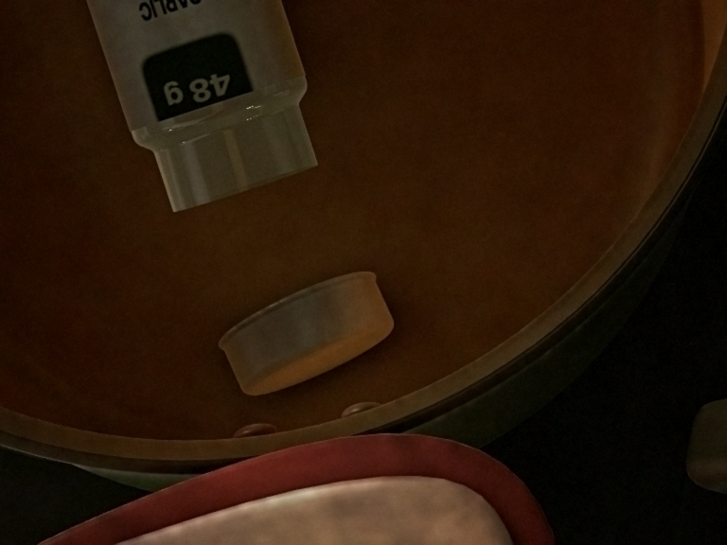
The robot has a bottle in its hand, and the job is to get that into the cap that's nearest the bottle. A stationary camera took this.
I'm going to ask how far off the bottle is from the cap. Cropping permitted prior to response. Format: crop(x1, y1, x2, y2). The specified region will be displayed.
crop(20, 0, 470, 450)
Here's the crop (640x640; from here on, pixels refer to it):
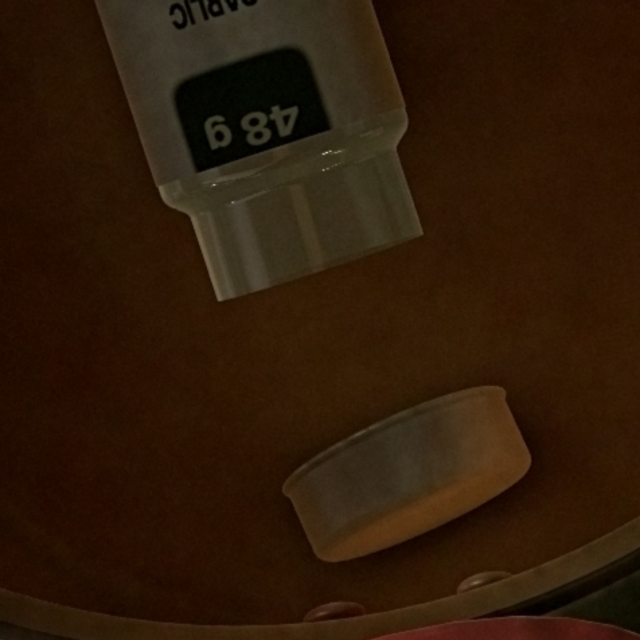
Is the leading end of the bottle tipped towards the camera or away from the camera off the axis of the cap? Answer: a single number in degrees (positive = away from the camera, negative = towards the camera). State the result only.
15
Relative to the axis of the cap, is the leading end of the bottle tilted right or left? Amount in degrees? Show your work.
Leading end at (320, 267)
30 mm back along its center line: (264, 94)
If it were straight, that would be at (248, 108)
The difference has a component of 19.6 px right
At about 6.01 px/mm, that's 19.6 / 6.01 = 3.3 mm
Its tail end leans asin(3.3 / 30) = 6° that way, so its leading end points left
So: Left, 6°
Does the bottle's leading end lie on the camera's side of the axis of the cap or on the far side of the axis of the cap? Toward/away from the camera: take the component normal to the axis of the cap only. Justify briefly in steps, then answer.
Leading end at (320, 267), cap at (393, 440)
Gap along the axis ≈ 30.6 mm
Pushed straight in, it lands at (395, 432)
Its miss has a component of 6.2 px towards the camera
Scale that way ≈ 1.07 px/mm
Offset = 6.2 / 1.07 = 5.8 mm
So: Camera's side
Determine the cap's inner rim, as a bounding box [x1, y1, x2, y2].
[285, 387, 501, 492]
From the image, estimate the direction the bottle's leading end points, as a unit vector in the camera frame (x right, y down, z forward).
[0.31, 0.95, 0.08]
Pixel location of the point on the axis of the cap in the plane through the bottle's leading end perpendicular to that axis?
(319, 276)
